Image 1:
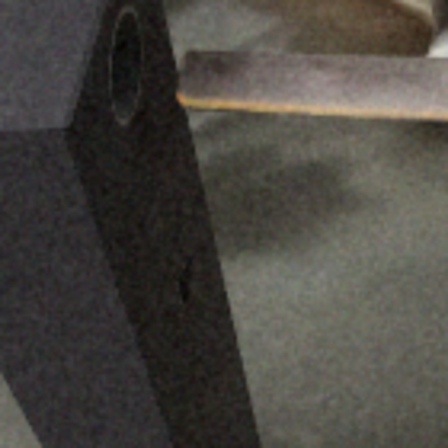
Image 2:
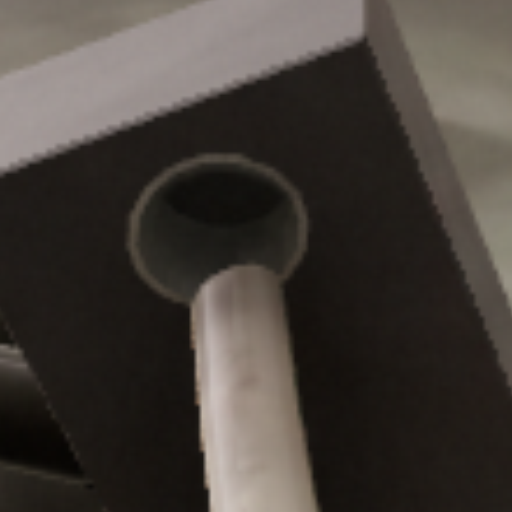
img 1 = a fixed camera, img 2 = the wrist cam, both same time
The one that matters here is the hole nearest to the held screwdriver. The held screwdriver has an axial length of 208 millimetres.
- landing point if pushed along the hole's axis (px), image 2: (239, 263)
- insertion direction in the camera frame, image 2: [-0.09, -0.56, 0.82]
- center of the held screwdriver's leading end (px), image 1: (176, 79)
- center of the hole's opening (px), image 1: (126, 66)
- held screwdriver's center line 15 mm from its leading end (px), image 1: (366, 88)
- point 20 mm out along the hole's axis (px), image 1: (383, 53)
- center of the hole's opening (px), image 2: (218, 233)
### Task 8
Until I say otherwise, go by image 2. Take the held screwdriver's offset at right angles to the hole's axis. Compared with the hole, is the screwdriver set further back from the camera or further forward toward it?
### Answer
Further back
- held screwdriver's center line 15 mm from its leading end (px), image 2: (262, 461)
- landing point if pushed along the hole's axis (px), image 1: (132, 81)
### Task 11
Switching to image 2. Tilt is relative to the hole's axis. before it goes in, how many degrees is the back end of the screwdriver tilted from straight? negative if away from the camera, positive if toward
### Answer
-8°
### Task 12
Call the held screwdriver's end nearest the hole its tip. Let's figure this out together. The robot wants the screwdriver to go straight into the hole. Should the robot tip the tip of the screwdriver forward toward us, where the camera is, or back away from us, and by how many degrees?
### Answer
Back away from us, 8 degrees.
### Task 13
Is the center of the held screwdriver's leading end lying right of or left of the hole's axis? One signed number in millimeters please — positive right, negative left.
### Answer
1.3
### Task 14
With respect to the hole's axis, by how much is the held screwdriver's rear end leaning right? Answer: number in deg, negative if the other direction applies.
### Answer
8
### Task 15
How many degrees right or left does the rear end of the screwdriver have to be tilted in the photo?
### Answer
8° left.
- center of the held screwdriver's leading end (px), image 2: (236, 292)
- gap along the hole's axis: 3.8 mm
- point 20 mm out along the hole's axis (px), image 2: (198, 401)
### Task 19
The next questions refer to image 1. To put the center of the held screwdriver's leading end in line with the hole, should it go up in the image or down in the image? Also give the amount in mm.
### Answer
up, 1.2 mm
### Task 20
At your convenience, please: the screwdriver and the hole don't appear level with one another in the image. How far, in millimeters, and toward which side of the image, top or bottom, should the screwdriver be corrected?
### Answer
Toward the top, 1.2 mm
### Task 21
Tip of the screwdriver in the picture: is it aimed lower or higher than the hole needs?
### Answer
higher
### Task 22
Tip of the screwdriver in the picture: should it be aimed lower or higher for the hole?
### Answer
lower
